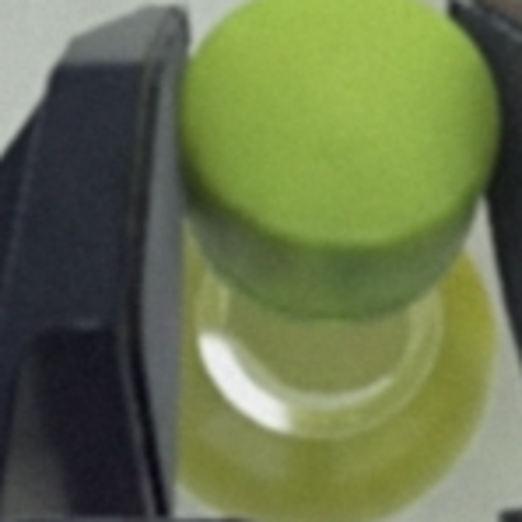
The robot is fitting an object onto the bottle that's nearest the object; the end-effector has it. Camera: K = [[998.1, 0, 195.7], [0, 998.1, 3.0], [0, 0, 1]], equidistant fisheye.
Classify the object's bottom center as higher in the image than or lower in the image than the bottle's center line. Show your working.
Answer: Bottom at [329, 196], bottle at [328, 288]
Gap along the axis ≈ 12.7 mm
Pushed straight on, it lands at [322, 230]
Its miss has a component of 58.9 px up in the image
Scale that way ≈ 8.52 px/mm
Offset = 58.9 / 8.52 = 6.9 mm
Final answer: higher
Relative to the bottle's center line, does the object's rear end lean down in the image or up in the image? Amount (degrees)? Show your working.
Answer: Bottom at [329, 196]
10 mm back along its center line: [335, 145]
If it were straight, that would be at [335, 163]
The difference has a component of 18.6 px up in the image
At about 10.07 px/mm, that's 18.6 / 10.07 = 1.8 mm
Its rear end leans asin(1.8 / 10) = 10° that way, so its bottom points down in the image
Final answer: up, 10°
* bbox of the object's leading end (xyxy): [186, 79, 471, 329]
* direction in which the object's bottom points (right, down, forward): [0.06, 0.63, 0.77]
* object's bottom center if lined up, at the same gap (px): [336, 261]
